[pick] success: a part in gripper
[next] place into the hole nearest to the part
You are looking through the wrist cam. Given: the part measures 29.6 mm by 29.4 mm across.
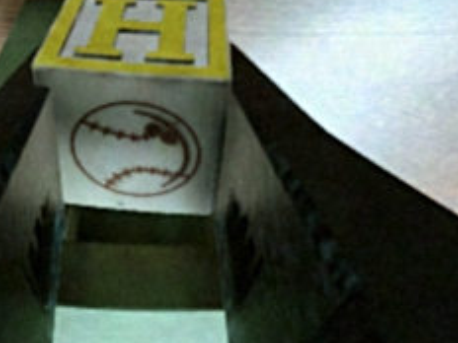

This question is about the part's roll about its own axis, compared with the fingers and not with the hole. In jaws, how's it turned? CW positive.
+8°
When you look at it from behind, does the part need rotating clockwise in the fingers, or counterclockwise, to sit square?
counterclockwise
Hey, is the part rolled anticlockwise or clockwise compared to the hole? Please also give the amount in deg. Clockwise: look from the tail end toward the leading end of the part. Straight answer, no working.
Clockwise, 5°
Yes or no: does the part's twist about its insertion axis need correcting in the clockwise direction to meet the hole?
No
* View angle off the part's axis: 46°
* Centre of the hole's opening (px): (137, 193)
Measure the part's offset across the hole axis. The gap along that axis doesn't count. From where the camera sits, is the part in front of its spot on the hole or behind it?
in front
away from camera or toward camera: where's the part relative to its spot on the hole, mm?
toward camera, 7.7 mm
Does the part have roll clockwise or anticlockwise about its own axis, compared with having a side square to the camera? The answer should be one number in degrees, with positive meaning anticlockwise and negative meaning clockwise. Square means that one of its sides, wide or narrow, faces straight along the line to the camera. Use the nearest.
-6
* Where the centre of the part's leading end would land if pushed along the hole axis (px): (139, 218)
